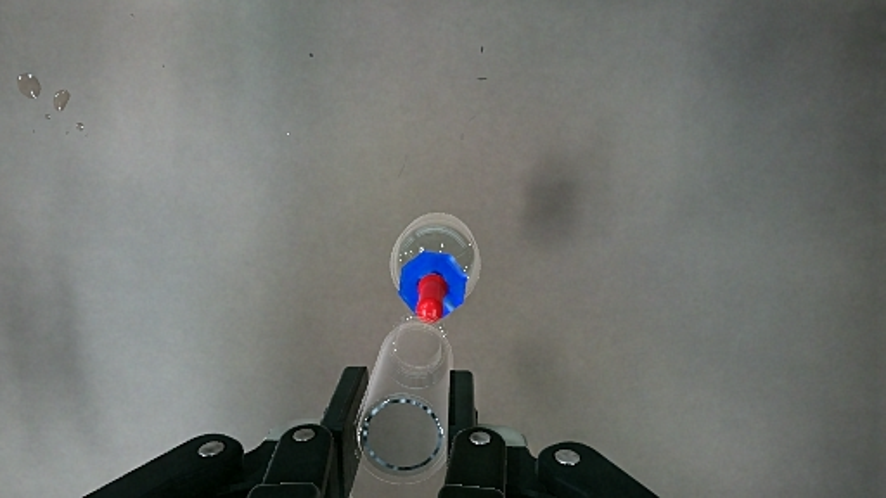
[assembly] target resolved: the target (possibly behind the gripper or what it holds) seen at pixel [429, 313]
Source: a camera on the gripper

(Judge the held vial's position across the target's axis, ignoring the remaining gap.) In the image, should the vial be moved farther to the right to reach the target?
Yes
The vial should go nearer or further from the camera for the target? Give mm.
Nearer, 1.8 mm.
